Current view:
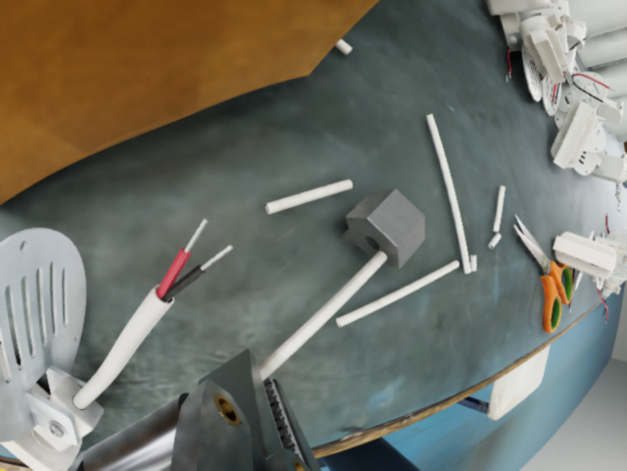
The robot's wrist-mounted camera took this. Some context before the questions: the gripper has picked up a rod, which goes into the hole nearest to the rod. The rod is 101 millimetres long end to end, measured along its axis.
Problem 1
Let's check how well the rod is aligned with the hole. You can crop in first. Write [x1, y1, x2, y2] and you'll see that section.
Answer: [330, 210, 430, 310]
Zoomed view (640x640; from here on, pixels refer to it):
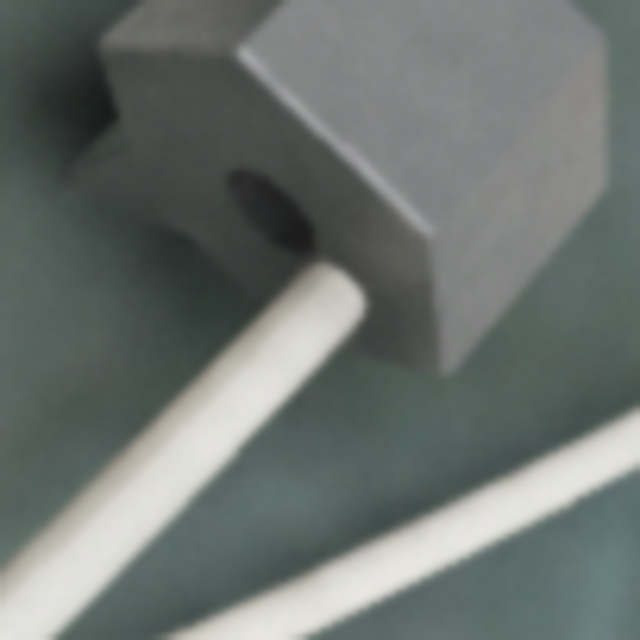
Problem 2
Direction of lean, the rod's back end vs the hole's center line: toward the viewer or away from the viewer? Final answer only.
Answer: toward
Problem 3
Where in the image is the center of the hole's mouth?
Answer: [270, 211]
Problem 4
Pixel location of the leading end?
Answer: [334, 292]
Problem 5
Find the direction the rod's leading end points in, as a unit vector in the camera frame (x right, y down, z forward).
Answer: [0.69, -0.56, 0.46]
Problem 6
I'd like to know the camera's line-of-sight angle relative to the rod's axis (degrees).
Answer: 56
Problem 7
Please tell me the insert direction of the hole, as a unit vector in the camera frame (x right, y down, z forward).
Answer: [0.70, -0.66, 0.28]
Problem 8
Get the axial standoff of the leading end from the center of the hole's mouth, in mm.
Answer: 1.4
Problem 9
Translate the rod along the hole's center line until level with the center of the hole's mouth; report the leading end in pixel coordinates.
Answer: [346, 278]
